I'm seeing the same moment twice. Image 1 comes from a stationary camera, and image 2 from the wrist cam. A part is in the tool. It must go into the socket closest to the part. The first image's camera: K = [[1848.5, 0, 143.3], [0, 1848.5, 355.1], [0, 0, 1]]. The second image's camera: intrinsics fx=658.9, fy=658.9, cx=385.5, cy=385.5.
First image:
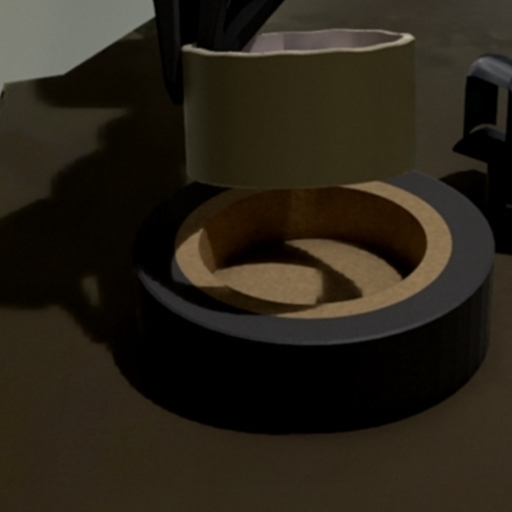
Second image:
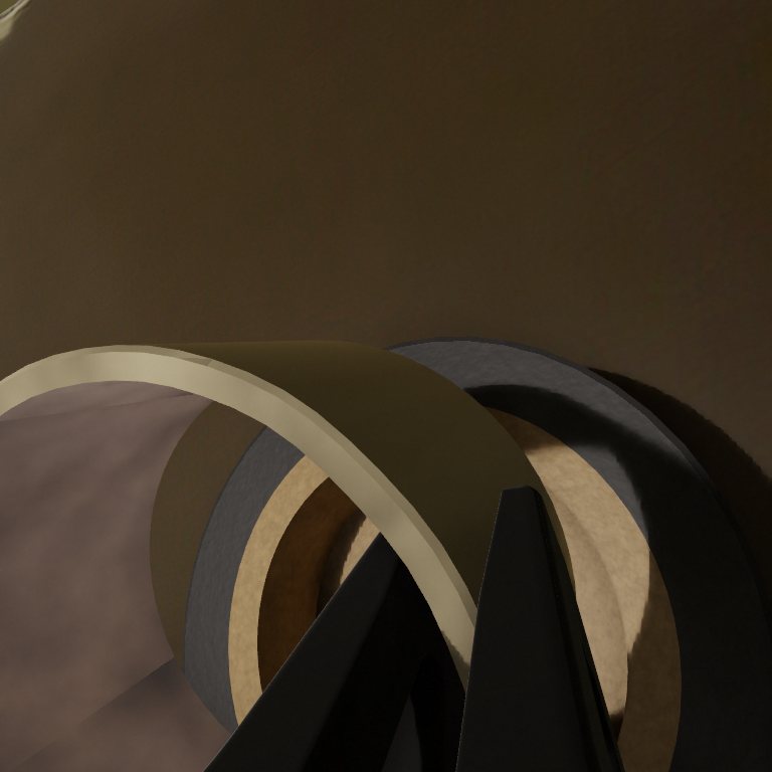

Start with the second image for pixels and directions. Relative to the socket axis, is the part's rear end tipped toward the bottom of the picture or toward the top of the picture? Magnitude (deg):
down, 20 deg
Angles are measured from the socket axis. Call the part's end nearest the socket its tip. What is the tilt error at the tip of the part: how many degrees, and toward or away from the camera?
4° away from the camera
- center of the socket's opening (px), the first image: [312, 241]
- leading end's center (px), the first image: [301, 169]
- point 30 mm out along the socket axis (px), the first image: [311, 173]
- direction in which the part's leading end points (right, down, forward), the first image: [0.05, 0.97, 0.25]
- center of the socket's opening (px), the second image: [416, 637]
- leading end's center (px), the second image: [327, 582]
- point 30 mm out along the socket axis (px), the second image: [344, 650]
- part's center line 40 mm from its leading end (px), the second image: [177, 701]
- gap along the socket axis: 38.1 mm
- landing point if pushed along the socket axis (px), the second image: [420, 580]
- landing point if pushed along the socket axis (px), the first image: [302, 257]
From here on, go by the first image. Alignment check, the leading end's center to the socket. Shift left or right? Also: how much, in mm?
right, 3.8 mm
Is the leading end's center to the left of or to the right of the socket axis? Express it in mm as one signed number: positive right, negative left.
-3.8
